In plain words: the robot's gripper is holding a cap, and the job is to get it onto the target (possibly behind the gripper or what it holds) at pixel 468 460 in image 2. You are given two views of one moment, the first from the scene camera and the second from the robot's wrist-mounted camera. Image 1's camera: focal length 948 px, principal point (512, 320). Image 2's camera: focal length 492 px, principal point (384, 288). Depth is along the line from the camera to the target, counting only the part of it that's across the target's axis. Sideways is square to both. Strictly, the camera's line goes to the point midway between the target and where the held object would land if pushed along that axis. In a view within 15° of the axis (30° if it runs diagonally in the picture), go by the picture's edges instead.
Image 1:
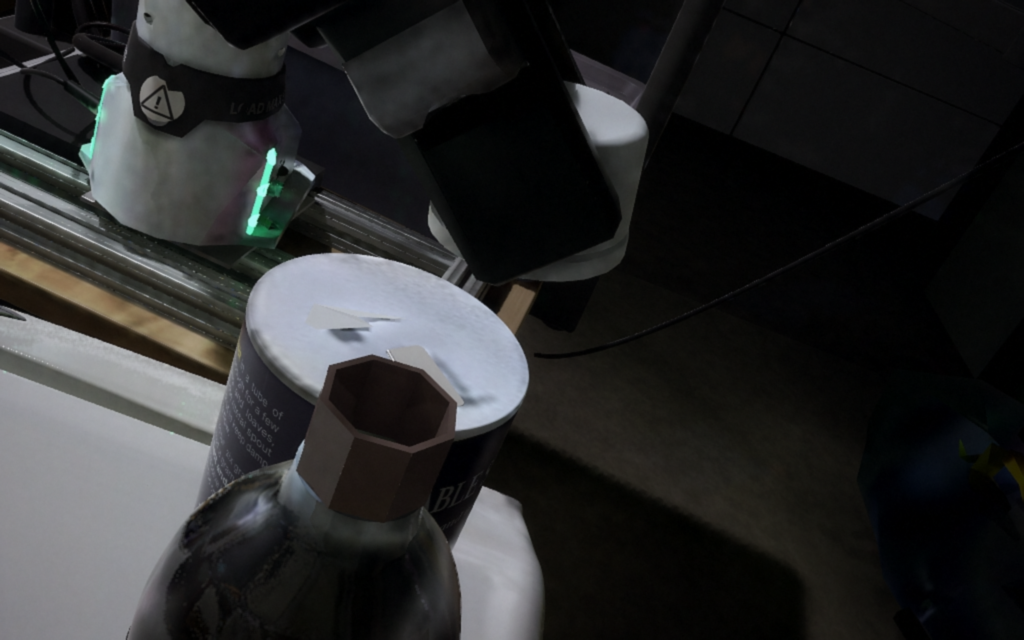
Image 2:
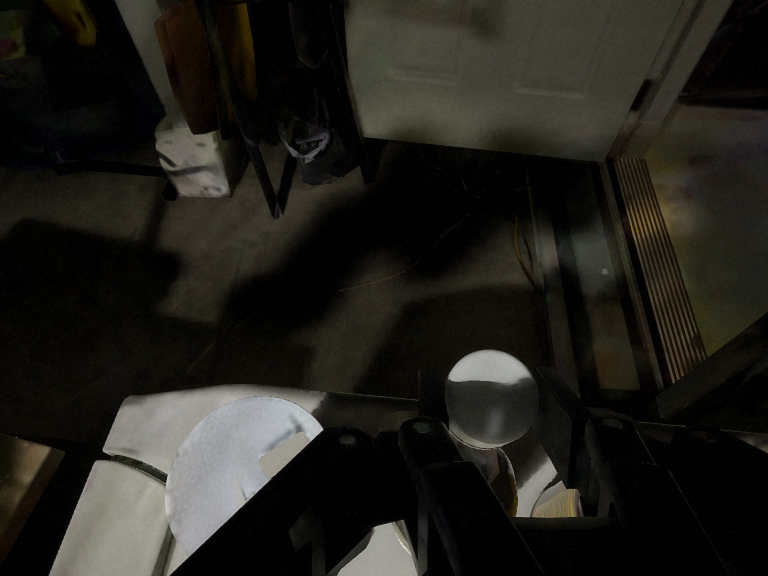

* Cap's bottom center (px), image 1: (526, 232)
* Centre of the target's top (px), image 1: (391, 400)
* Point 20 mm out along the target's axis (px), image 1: (426, 308)
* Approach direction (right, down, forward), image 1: [-0.35, 0.80, 0.49]
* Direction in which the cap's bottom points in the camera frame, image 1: [-0.15, 0.84, 0.51]
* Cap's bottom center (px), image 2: (482, 403)
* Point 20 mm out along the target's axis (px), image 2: (475, 447)
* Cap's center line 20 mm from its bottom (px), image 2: (493, 395)
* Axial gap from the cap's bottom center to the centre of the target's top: 39 mm
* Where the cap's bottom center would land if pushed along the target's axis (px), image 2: (467, 434)
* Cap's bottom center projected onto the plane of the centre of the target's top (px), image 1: (447, 419)

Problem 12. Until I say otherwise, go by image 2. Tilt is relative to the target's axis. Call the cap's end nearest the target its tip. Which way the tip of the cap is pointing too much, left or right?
It points too much to the left.

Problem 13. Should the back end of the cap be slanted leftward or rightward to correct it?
It should be slanted leftward.

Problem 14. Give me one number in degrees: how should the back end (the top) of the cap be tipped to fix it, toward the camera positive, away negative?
-10°

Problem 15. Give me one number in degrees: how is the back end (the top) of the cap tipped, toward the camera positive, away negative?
+10°

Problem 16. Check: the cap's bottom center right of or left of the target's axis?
Left

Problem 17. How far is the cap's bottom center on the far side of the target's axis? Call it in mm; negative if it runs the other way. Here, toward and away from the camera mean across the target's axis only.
9

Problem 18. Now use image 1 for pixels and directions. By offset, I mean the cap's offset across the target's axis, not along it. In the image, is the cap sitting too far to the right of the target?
Yes
